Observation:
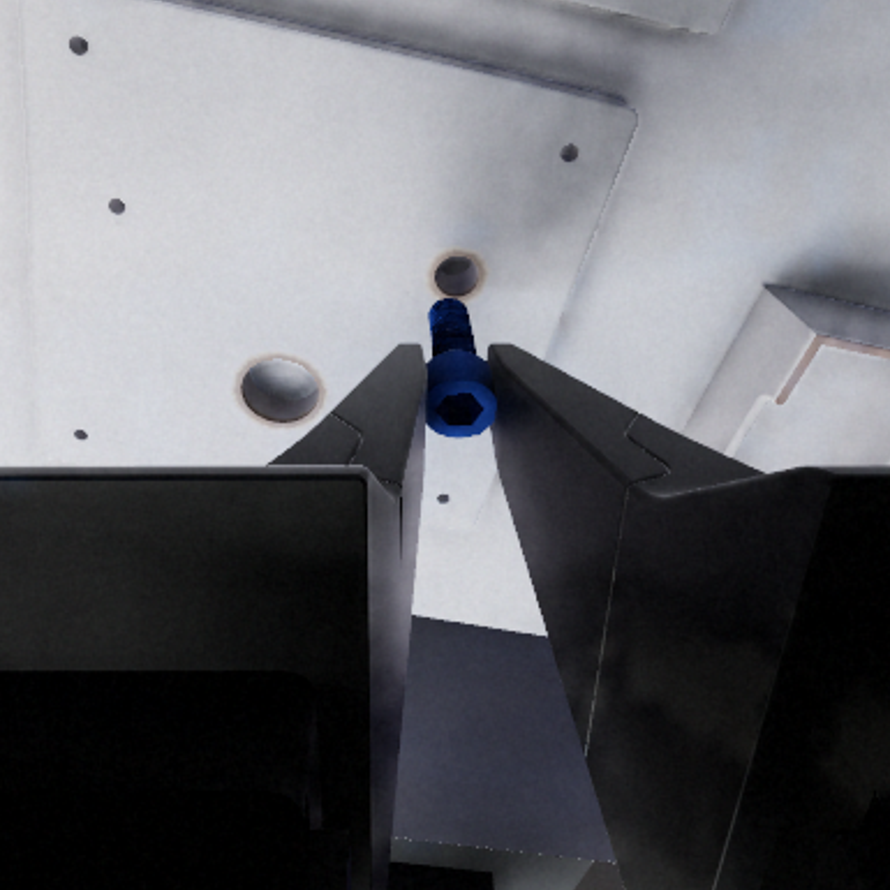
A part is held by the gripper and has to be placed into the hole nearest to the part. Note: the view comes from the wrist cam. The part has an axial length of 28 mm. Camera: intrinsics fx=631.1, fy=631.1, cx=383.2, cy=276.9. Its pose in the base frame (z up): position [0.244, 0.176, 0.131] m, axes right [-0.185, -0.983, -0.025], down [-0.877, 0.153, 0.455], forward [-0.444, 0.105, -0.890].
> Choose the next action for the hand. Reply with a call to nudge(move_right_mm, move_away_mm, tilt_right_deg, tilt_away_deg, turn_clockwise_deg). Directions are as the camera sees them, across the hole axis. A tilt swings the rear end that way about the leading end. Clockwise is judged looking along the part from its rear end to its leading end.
nudge(2.8, -3.9, 0, -3, 0)
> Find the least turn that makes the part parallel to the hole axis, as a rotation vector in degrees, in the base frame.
[0, 3, 0]
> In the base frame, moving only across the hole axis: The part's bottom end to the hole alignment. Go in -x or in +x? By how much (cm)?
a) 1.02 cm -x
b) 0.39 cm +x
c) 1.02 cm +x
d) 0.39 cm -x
b
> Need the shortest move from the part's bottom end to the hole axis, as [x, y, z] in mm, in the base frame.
[3.9, -2.8, 0.0]
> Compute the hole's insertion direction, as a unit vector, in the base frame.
[0.00, 0.00, -1.00]
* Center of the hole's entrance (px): (456, 276)
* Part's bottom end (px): (448, 313)
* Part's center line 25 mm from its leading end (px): (458, 397)
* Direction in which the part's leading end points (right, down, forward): [0.02, -0.50, 0.87]
